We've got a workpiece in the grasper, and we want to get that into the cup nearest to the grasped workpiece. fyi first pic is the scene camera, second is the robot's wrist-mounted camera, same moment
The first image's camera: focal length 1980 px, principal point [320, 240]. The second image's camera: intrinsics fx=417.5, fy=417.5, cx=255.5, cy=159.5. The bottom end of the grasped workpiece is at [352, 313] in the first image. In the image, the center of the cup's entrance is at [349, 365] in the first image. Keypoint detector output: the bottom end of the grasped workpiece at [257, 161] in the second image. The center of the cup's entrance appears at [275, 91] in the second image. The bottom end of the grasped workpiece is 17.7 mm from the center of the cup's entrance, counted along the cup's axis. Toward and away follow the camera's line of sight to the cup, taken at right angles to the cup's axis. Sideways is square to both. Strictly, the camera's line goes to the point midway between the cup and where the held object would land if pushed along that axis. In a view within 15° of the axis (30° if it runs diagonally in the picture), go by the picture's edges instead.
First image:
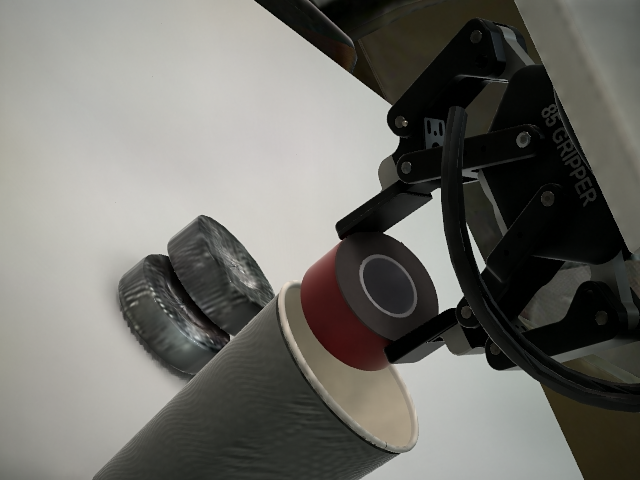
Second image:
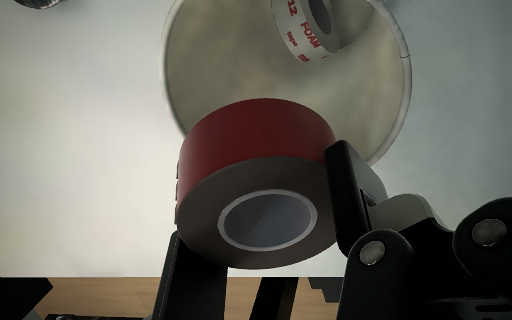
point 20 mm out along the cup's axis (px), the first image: [385, 337]
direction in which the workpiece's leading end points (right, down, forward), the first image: [-0.57, 0.48, 0.66]
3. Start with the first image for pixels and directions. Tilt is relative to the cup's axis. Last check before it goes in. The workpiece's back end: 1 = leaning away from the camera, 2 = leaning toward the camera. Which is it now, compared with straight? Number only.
2
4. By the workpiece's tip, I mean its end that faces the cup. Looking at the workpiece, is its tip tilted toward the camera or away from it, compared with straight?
away
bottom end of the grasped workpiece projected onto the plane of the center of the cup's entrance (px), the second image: [269, 135]
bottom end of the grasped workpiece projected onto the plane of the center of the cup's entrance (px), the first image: [321, 338]
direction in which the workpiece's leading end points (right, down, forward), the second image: [-0.10, -0.70, 0.71]
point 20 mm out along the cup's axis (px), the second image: [261, 118]
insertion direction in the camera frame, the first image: [-0.73, 0.60, 0.32]
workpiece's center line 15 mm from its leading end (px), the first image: [373, 297]
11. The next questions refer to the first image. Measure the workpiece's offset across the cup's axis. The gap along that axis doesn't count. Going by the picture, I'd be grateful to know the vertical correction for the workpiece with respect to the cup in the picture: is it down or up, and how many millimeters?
Down, 16.2 mm
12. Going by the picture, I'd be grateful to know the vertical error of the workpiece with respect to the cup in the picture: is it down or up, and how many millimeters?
Up, 16.2 mm
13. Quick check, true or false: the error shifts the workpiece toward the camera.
True
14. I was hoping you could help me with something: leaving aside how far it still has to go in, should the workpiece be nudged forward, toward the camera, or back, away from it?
back
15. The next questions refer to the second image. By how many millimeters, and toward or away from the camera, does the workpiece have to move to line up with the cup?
17.1 mm toward the camera.
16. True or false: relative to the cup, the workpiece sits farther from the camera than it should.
True
